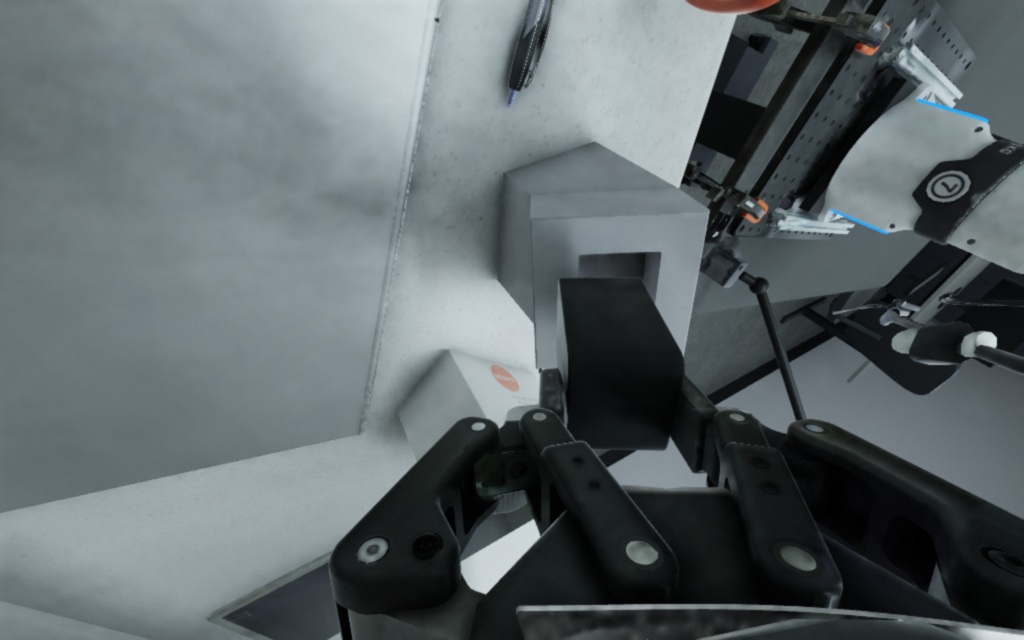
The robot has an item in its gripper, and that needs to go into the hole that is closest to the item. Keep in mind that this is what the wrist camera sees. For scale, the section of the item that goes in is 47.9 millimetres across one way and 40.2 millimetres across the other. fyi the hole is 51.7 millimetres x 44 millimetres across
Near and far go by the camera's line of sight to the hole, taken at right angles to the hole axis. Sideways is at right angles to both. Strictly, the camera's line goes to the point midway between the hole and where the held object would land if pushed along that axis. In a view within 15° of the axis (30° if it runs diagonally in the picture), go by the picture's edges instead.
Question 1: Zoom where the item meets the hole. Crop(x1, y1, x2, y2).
crop(430, 160, 730, 460)
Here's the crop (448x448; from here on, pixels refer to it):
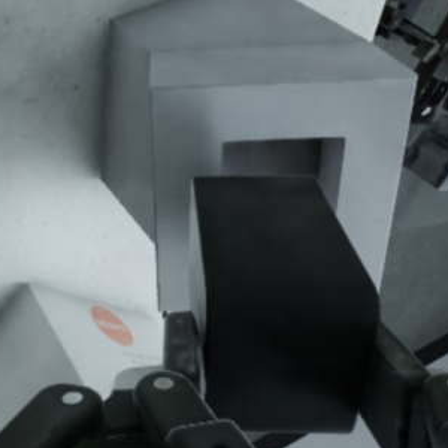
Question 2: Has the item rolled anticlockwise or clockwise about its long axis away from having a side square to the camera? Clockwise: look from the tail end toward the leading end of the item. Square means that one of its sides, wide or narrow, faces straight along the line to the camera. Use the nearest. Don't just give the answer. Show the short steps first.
Across its leading end, its midline runs from (189, 229) to (303, 229)
Square to the camera, that would run from (191, 243) to (302, 215)
So it's rolled about 16° clockwise
Final answer: Clockwise
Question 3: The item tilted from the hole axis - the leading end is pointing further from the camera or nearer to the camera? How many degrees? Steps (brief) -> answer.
If it were straight, the item would be seen about 30° from end-on
It's seen about 30° from end-on
Its tail end leans 30 - 30 = 0°
Final answer: 0°
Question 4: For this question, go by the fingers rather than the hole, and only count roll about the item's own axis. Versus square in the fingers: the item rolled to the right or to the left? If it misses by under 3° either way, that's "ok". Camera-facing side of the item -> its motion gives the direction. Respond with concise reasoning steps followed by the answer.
Across its leading end, its midline runs from (189, 229) to (303, 229)
Square in the fingers, that would run from (189, 230) to (303, 229)
So it's rolled about 0°
Final answer: ok
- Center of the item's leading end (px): (245, 229)
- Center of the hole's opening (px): (278, 203)
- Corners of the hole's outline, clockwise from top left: (222, 141), (346, 136), (330, 259), (219, 262)
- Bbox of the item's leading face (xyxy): [187, 176, 310, 278]
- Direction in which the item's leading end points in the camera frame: [0.05, -0.50, 0.86]
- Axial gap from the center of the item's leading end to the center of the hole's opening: 19.6 mm
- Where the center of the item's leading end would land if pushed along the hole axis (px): (239, 205)
